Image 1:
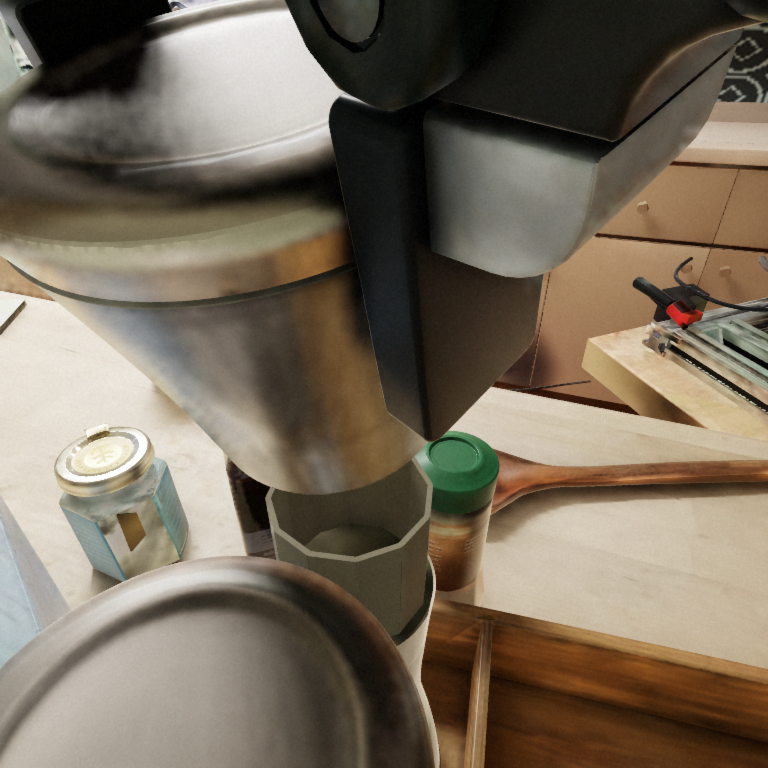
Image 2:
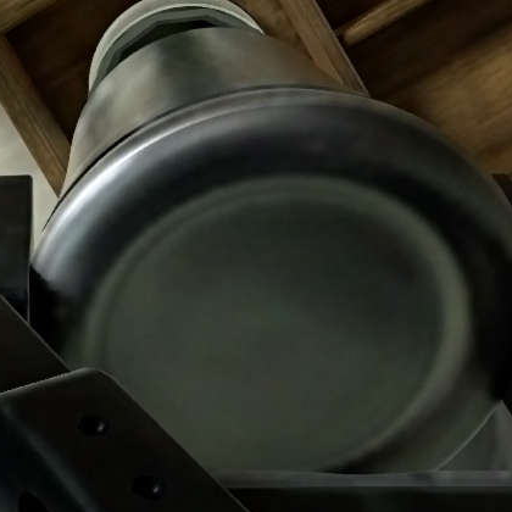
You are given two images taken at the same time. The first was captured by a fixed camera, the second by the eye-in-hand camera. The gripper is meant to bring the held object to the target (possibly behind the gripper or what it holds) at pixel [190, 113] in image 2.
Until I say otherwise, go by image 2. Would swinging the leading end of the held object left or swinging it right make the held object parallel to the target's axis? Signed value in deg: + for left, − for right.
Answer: -7
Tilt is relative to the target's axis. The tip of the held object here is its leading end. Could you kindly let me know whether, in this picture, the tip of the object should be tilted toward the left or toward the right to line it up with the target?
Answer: The tip should be tilted toward the right.
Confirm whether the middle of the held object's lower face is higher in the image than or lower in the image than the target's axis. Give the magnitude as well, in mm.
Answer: Lower, 6.2 mm
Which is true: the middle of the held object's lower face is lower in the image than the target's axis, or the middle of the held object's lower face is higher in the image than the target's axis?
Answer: Lower
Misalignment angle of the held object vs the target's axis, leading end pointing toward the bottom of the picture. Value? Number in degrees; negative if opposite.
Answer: -16
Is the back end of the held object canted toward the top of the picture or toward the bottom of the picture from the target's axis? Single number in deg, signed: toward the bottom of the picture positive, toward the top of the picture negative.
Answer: 16
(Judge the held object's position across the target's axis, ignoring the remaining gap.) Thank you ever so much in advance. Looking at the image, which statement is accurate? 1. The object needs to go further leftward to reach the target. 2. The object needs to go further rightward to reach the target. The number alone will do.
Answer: 1
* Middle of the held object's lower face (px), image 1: (330, 390)
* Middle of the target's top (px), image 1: (350, 491)
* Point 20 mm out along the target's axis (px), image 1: (347, 431)
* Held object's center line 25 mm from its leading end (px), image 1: (302, 298)
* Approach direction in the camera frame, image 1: [0.00, 0.83, 0.56]
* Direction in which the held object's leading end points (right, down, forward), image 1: [0.12, 0.63, 0.77]
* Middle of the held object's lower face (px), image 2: (208, 160)
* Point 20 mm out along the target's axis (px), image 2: (192, 119)
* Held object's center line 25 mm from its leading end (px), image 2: (230, 221)
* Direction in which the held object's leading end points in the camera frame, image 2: [0.01, -0.45, 0.90]
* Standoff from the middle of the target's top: 36.1 mm
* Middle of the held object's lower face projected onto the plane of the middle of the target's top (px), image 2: (202, 143)
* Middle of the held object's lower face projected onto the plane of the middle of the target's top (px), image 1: (339, 510)
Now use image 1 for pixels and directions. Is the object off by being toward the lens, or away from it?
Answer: Toward the lens, 6.0 mm.
